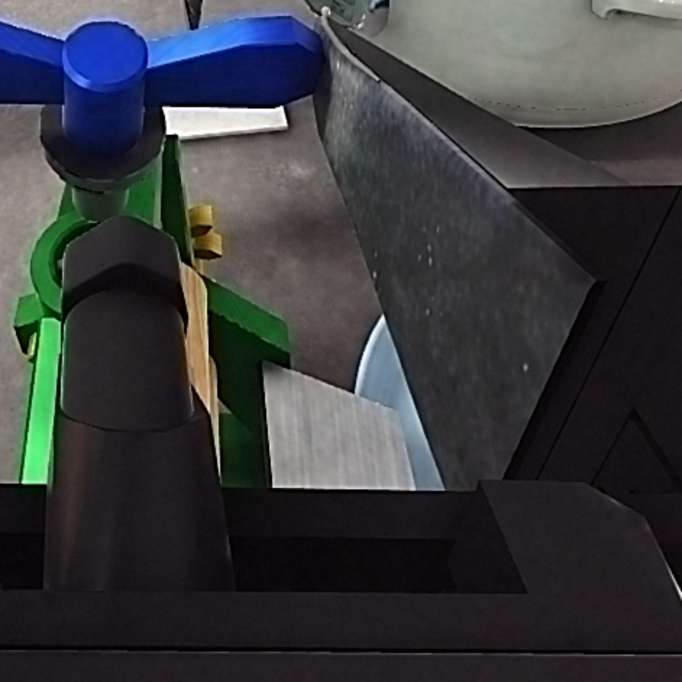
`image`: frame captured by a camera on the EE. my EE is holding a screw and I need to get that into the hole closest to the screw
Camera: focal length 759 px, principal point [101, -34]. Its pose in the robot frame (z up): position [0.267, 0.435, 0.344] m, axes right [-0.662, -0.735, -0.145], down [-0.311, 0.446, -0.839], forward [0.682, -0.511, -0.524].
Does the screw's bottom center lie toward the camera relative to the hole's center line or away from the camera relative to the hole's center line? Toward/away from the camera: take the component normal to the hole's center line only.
away

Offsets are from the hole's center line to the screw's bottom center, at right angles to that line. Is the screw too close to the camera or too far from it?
Too far

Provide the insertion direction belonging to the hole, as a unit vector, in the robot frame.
[0.00, 0.00, -1.00]

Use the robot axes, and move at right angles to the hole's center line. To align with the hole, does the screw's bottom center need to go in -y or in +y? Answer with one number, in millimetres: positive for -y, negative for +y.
-4.3

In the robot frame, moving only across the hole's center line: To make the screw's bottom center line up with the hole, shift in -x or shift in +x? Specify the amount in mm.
+x, 0.3 mm

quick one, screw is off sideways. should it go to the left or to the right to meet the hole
to the left

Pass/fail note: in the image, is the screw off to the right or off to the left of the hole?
Off to the right

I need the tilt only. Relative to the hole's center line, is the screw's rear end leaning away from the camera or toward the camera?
toward

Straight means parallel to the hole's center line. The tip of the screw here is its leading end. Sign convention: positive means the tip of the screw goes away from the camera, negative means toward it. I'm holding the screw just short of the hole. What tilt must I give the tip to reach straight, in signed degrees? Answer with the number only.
-15.8

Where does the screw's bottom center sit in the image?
[99, 199]

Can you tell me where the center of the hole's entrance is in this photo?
[95, 255]

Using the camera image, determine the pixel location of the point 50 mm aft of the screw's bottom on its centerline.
[105, 59]

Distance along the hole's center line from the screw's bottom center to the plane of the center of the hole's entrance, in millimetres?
15.2 mm

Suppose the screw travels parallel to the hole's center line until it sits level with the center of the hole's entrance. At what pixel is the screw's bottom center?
[109, 244]

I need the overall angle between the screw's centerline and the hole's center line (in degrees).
17.0 deg
